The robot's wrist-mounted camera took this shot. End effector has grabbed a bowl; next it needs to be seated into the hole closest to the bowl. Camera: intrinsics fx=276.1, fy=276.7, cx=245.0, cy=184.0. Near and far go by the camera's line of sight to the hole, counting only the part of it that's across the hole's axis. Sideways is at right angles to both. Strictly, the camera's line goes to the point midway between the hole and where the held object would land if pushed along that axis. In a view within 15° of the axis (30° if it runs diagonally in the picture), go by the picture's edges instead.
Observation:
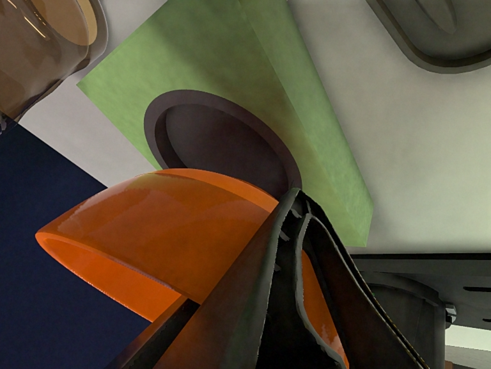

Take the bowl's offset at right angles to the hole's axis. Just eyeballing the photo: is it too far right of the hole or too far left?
It's too far right.
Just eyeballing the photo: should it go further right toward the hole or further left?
It should go further left.
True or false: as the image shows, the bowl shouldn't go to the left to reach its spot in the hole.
False
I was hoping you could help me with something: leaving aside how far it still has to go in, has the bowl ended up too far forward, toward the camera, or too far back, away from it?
forward
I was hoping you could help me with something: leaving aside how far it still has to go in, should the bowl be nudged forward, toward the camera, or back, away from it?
back
